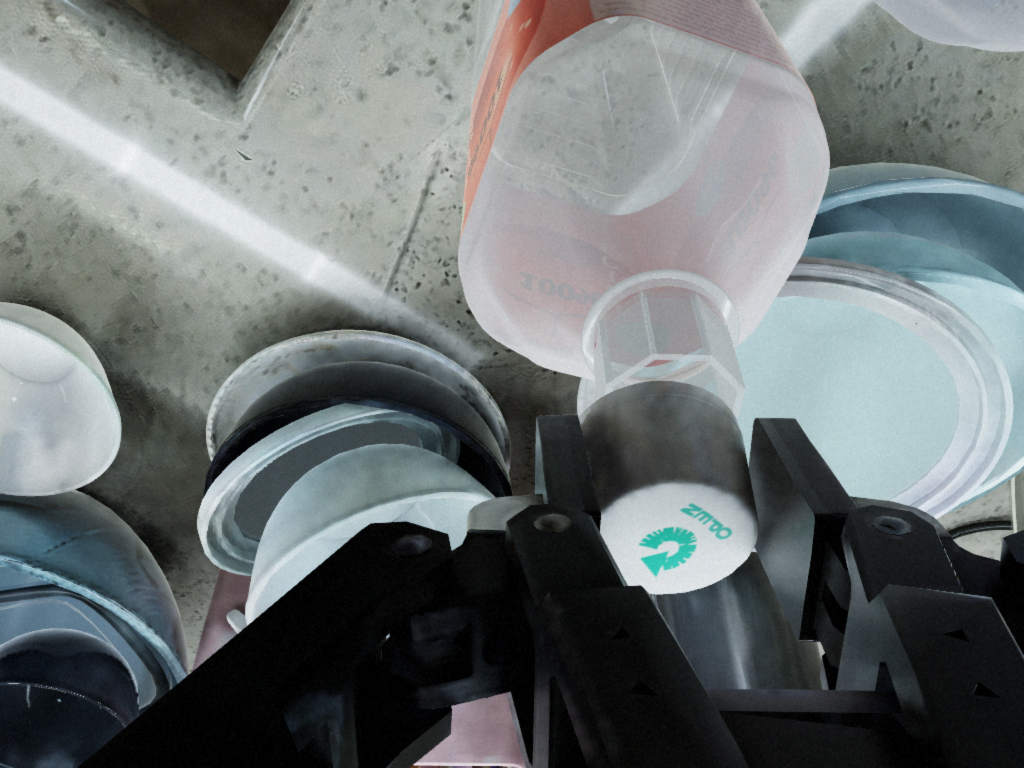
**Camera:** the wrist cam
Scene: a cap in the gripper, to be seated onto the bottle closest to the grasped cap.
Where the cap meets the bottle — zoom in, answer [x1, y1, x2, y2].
[460, 270, 750, 560]
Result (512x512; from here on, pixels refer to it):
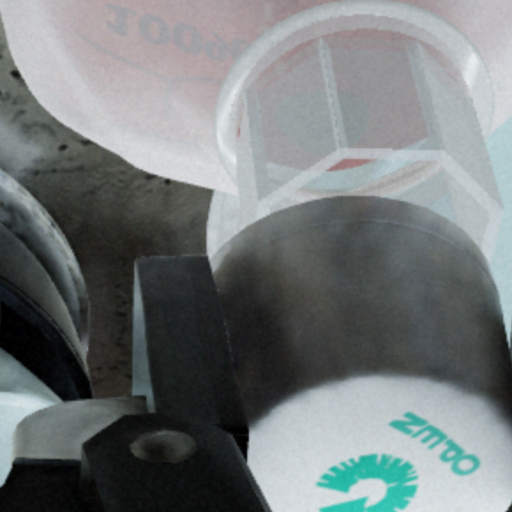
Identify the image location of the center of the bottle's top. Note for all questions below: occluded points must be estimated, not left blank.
(373, 245)
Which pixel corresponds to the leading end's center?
(339, 312)
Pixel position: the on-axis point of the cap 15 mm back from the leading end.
(357, 416)
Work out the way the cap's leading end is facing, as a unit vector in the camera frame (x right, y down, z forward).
[0.00, -0.64, 0.77]
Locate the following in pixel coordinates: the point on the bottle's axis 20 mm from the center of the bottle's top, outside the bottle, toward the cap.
(399, 380)
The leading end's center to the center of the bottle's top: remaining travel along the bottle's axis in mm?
6 mm
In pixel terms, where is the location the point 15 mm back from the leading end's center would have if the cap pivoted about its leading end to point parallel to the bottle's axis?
(356, 416)
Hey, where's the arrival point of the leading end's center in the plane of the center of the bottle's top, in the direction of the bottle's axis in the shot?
(334, 276)
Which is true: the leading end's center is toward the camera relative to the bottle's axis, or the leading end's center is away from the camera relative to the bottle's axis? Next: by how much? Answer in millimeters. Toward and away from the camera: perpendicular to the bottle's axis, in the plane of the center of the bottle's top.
4 mm away
